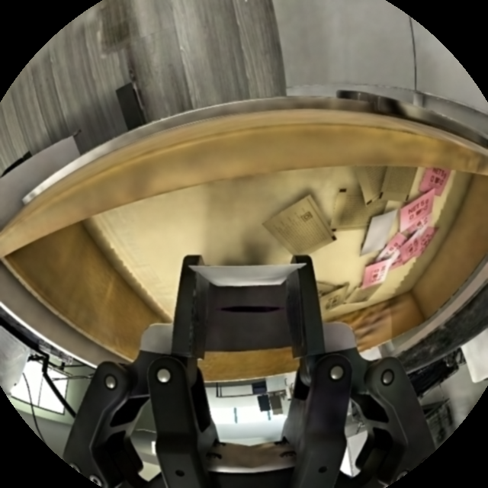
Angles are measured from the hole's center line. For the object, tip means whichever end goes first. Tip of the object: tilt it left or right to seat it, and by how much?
Left by 15°
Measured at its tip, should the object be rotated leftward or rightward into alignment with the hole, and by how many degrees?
Leftward, 15°
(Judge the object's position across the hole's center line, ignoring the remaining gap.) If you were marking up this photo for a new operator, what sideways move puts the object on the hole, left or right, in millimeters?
Right, 3.6 mm
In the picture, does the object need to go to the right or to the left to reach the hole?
It needs to go to the right.
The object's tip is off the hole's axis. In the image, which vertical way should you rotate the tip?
Down
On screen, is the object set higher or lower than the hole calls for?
higher
